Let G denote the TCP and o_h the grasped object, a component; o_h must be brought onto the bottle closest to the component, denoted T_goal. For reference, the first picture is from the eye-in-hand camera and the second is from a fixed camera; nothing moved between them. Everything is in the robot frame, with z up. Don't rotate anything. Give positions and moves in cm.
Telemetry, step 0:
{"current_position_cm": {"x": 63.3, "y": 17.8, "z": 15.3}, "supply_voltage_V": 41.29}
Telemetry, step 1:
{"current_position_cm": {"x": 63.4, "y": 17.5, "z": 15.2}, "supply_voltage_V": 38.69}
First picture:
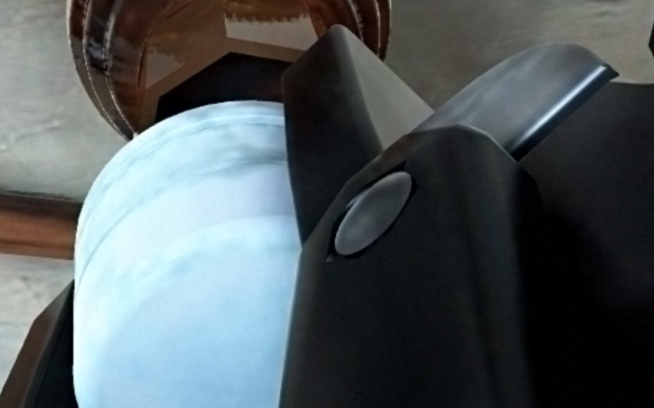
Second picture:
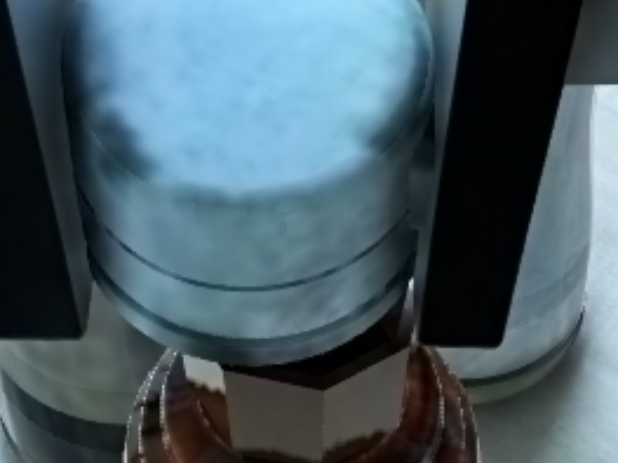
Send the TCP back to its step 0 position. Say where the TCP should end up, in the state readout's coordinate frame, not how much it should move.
{"x": 63.3, "y": 17.8, "z": 15.3}
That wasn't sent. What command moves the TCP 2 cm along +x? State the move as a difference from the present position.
{"x": 2.0, "y": 0.0, "z": 0.0}
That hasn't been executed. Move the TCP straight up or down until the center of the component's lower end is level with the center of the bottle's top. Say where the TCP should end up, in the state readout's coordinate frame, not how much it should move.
{"x": 63.4, "y": 17.5, "z": 14.1}
